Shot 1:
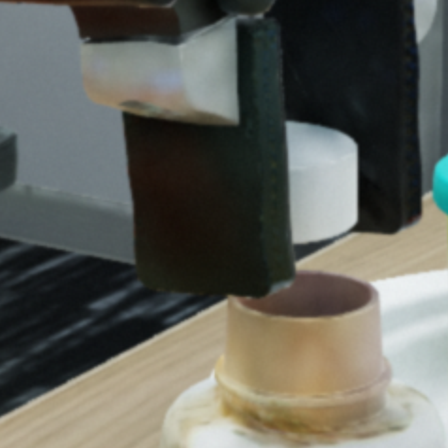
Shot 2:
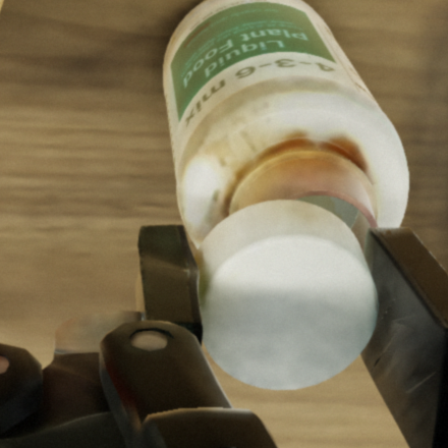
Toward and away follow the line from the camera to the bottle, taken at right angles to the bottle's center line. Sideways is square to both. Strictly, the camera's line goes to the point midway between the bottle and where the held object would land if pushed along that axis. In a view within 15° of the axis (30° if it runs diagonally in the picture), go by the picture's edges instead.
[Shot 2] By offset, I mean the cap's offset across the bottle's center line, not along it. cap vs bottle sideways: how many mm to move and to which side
7 mm, right
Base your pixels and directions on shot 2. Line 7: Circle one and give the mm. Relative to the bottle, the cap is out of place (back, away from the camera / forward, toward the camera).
Forward, toward the camera, 5 mm
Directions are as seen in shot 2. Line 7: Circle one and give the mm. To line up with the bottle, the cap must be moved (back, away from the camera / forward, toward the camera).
Back, away from the camera, 5 mm
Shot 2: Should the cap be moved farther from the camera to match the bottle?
Yes
